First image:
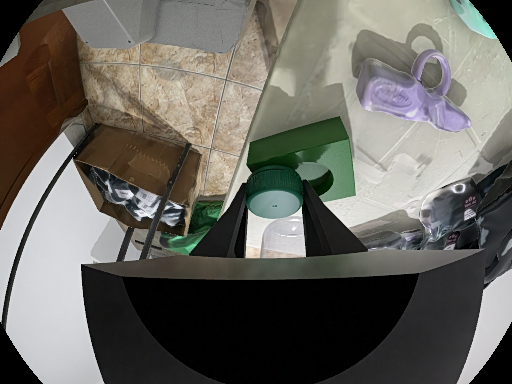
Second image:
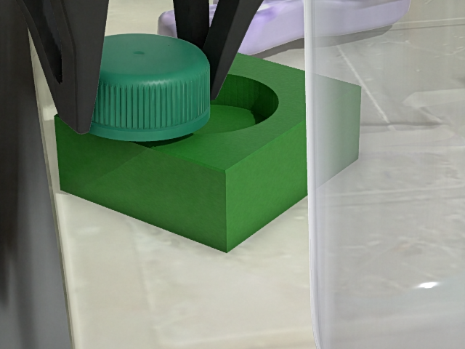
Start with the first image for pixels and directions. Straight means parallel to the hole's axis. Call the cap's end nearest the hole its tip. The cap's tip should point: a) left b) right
b
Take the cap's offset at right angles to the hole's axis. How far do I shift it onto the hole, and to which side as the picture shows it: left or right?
23.9 mm to the right
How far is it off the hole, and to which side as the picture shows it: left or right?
23.9 mm to the left
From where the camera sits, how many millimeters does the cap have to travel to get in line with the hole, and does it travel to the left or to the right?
23.9 mm, to the right
